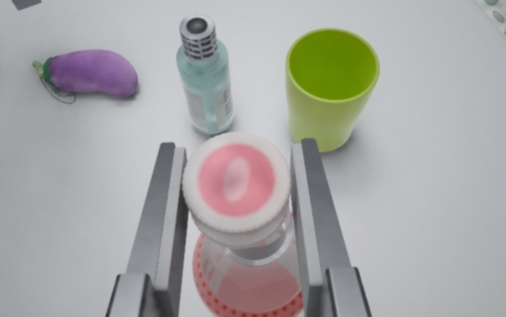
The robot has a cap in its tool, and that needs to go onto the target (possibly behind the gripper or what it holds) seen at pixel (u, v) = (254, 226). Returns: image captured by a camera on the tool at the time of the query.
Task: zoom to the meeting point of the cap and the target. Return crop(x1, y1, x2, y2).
crop(140, 107, 350, 317)
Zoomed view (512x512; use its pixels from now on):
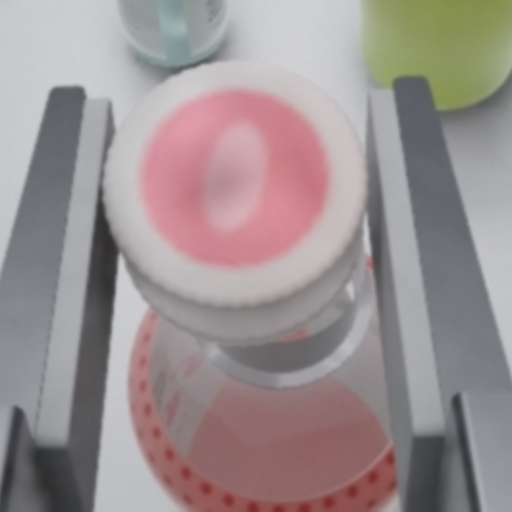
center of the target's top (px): [278, 291]
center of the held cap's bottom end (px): [241, 225]
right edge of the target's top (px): [373, 285]
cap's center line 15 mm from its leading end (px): [236, 185]
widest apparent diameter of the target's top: 190 px
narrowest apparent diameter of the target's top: 182 px
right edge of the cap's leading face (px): [362, 217]
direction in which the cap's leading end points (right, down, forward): [0.01, 0.39, 0.92]
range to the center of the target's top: 18.3 cm
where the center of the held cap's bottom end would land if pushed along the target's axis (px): [252, 325]
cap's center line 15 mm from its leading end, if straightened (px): [236, 176]
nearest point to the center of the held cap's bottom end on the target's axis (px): [274, 185]

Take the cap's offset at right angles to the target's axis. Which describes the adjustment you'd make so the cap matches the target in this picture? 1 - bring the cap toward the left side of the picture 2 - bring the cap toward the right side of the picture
2

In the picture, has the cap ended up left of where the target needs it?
Yes

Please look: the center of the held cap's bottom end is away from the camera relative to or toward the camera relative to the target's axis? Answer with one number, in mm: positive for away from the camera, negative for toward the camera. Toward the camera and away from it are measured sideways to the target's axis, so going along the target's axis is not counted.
-5.1

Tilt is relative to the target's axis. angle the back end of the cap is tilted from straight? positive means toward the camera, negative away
+4°
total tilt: 4°
